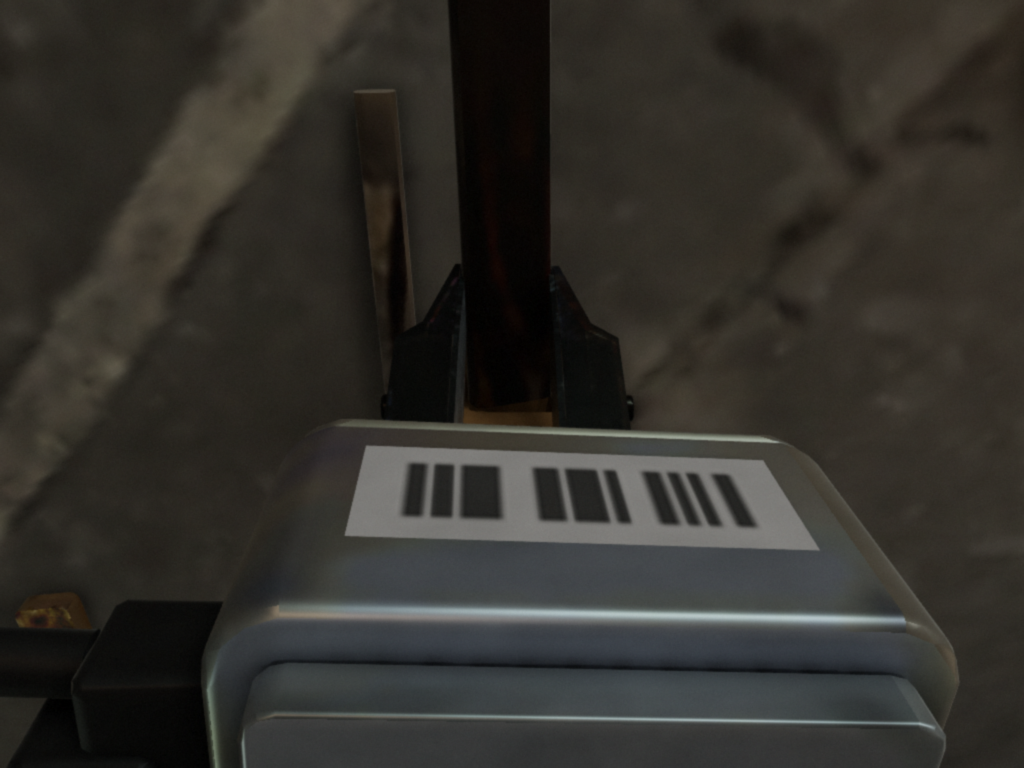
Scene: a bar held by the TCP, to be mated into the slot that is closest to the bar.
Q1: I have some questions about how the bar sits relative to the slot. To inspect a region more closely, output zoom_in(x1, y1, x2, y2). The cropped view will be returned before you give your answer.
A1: zoom_in(310, 90, 730, 510)
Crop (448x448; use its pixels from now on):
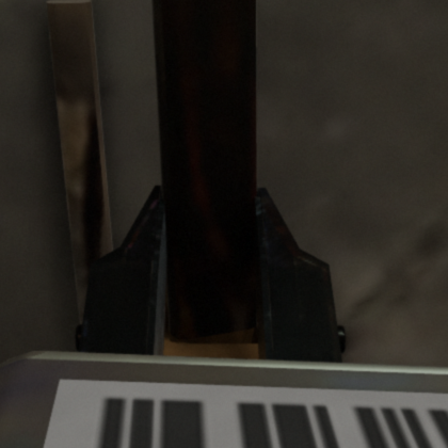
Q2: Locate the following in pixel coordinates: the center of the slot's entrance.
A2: (218, 333)
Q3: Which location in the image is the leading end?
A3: (213, 326)
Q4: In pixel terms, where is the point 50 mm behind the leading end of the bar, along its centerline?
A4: (208, 104)
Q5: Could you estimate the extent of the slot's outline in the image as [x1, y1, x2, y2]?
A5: [170, 322, 265, 343]
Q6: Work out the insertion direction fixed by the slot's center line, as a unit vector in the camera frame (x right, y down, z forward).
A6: [-0.15, 0.89, 0.43]
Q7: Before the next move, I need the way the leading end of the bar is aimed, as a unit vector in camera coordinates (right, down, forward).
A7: [0.02, 0.88, 0.47]
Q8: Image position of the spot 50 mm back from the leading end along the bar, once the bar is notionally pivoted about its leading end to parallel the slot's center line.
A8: (251, 105)
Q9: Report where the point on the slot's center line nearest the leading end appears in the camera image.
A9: (220, 322)
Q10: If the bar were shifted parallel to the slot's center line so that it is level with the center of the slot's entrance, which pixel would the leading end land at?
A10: (211, 337)
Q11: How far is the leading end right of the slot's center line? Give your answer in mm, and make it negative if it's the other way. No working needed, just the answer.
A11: -1.4
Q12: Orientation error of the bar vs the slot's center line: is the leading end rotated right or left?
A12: right
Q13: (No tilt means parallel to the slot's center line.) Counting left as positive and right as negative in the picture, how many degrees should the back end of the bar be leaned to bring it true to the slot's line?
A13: -10°
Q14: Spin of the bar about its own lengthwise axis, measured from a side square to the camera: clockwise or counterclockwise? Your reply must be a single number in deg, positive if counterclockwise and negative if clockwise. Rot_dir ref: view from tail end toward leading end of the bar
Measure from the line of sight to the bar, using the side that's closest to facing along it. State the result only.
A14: +16
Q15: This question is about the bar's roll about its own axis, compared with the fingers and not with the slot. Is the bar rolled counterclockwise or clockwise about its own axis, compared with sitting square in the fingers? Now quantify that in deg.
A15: counterclockwise, 17°
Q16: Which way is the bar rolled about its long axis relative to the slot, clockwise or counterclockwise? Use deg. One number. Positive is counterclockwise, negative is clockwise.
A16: +1
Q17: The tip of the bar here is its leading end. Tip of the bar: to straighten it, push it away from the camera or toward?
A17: Toward
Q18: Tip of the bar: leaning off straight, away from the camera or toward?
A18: Away
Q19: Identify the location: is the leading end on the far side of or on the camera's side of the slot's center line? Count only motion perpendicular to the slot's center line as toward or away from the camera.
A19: camera's side
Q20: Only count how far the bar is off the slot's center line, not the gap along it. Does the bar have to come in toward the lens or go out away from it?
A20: out
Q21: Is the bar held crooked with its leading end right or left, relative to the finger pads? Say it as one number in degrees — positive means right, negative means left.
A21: +1
